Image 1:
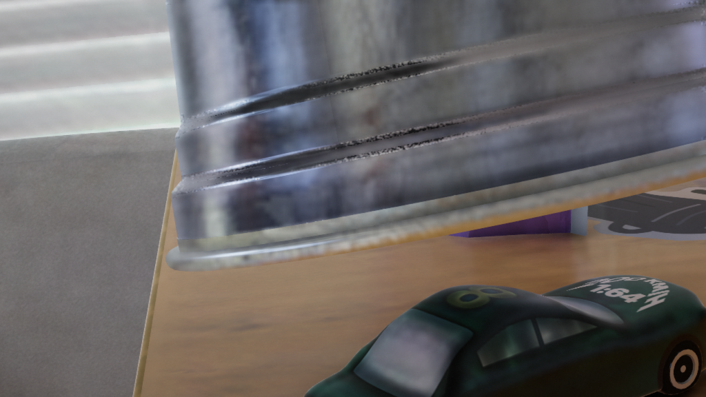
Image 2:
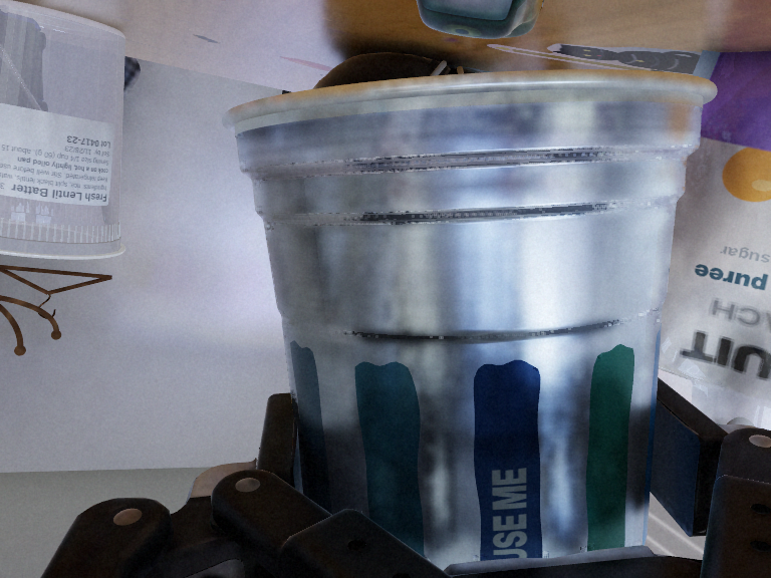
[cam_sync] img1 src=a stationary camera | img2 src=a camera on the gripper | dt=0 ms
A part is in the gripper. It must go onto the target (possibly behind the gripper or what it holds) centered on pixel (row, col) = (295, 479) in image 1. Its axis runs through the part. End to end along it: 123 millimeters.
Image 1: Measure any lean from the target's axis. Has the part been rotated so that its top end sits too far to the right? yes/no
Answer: no

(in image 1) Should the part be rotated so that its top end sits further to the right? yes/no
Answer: yes

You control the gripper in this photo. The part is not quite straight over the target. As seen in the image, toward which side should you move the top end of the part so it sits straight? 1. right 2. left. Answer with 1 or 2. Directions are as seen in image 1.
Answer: 1

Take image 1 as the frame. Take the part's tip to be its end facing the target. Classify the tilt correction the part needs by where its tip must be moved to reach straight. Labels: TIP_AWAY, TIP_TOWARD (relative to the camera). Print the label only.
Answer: TIP_AWAY

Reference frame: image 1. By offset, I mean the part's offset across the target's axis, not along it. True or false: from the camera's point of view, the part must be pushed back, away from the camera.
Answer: False

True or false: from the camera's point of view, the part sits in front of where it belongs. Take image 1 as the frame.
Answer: False

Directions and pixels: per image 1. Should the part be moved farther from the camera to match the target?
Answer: No
